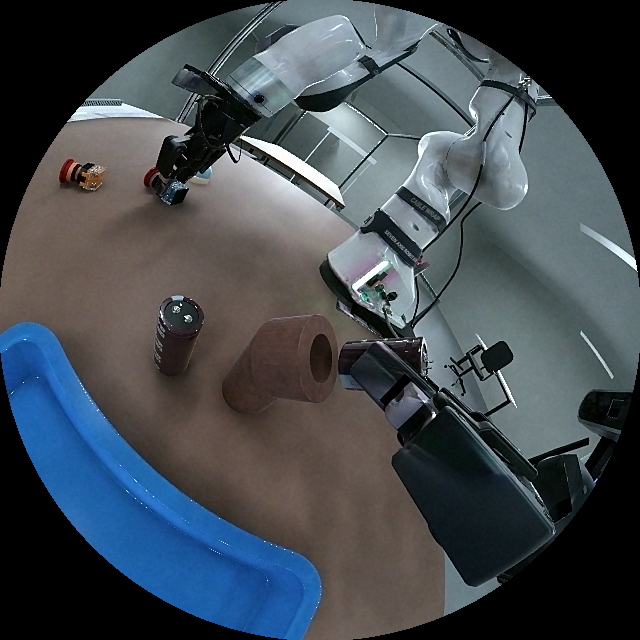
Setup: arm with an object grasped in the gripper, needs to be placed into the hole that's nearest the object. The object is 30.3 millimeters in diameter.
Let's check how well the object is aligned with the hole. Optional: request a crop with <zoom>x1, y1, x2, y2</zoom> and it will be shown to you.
<zoom>270, 260, 490, 480</zoom>
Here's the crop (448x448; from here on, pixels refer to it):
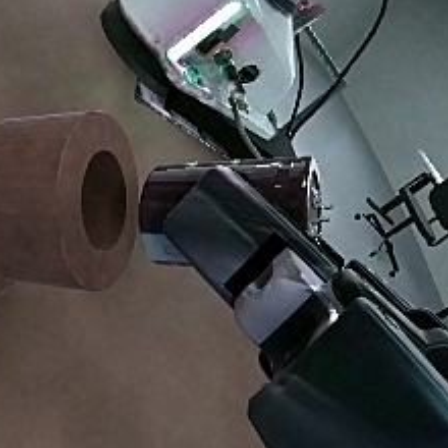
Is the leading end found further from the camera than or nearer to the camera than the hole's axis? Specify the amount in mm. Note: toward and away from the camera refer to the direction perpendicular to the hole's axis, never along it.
Further, 1.0 mm
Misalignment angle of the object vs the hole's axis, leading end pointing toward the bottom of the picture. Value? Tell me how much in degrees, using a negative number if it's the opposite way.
-1
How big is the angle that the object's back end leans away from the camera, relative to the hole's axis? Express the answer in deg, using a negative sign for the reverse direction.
-9
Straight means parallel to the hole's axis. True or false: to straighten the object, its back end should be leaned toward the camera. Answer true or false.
false
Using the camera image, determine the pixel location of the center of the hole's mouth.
(106, 201)
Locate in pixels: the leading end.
(162, 214)
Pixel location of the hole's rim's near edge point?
(81, 199)
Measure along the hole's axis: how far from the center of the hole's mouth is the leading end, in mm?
18.3 mm
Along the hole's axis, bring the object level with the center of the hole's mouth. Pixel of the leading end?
(107, 214)
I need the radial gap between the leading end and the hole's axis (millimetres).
4.4 mm
